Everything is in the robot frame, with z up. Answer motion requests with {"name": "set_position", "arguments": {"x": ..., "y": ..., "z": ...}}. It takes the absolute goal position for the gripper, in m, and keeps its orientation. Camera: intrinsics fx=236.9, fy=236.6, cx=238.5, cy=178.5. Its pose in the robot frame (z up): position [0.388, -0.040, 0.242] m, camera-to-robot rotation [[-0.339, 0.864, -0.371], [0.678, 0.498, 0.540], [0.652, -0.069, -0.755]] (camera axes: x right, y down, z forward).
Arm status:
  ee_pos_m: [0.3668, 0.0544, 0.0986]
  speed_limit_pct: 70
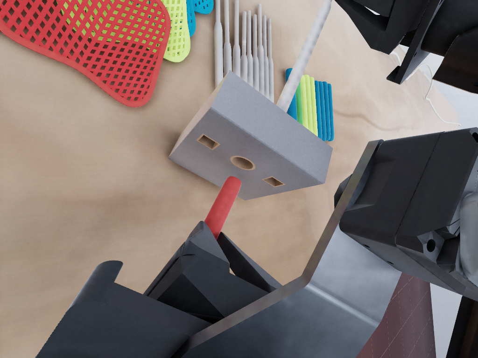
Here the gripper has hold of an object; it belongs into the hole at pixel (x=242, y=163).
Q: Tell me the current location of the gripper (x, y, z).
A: [0.3668, 0.0544, 0.0986]
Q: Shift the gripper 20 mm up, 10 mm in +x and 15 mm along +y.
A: {"name": "set_position", "arguments": {"x": 0.3768, "y": 0.0694, "z": 0.1186}}
